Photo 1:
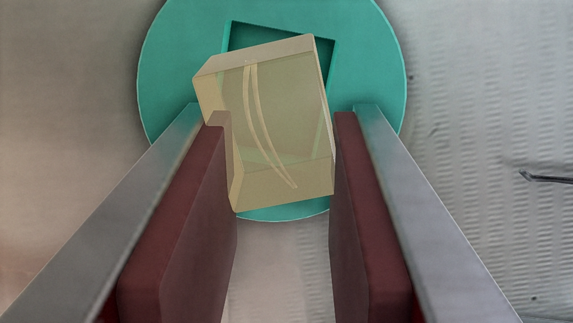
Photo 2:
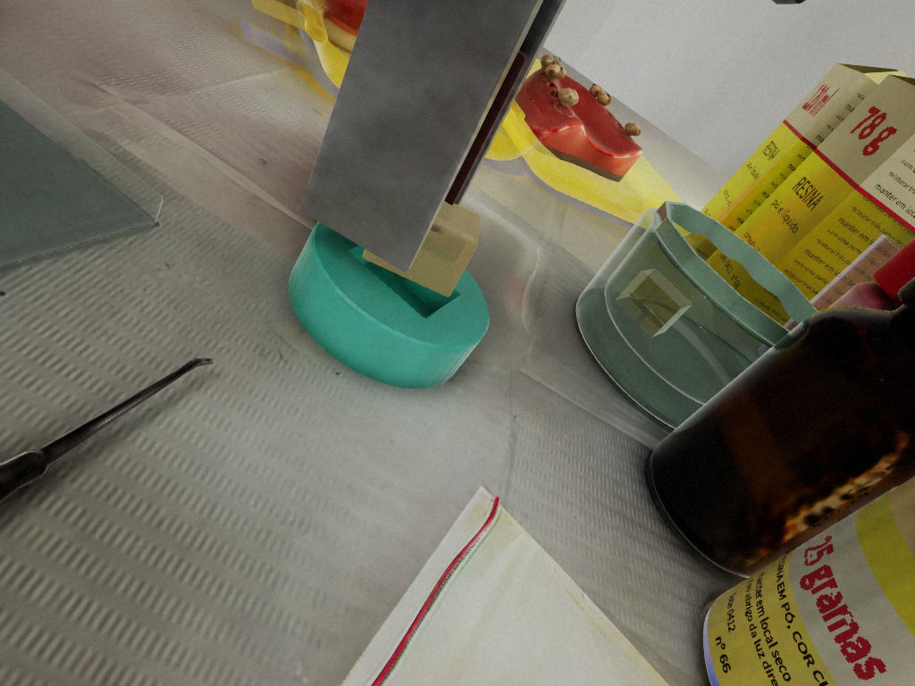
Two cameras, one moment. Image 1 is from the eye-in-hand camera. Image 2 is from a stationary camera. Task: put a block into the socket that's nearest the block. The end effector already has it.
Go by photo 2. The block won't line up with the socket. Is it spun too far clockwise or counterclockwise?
It's spun 23° too far counterclockwise.
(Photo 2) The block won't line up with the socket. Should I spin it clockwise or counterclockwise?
Spin it 23° clockwise.
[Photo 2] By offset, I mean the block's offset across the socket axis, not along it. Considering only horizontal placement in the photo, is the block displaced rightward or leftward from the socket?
It's displaced leftward.
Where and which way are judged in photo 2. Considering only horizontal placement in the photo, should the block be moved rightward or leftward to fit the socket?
It should be moved rightward.
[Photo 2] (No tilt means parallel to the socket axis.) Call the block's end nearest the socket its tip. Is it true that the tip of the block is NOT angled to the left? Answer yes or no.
yes
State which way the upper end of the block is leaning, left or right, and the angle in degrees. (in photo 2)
Left, 6 degrees
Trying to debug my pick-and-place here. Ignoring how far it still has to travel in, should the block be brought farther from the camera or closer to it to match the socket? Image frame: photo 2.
Farther
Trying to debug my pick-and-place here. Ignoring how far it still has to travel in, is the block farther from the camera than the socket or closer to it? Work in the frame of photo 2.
Closer
